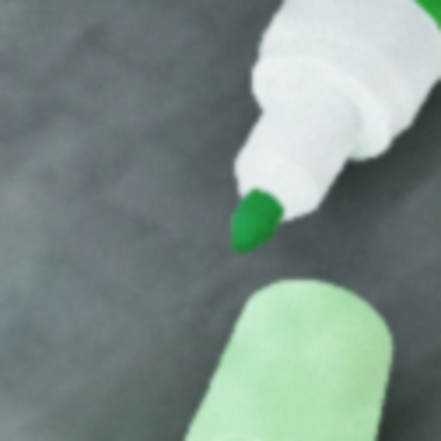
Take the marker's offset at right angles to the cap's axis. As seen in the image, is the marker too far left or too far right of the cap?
Too far left

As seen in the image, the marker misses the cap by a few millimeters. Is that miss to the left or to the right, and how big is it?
To the left, 10 mm

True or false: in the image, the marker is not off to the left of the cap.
False

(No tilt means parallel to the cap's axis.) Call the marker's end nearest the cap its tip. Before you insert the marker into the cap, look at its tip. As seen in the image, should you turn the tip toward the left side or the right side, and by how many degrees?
The right side, 10 degrees

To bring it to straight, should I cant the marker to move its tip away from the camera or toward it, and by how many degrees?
Tip toward the camera, 11°

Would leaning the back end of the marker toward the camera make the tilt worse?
Yes

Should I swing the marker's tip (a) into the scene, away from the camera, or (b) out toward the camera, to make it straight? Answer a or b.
b

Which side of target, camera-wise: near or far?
Near.

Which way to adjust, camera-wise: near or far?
Far.
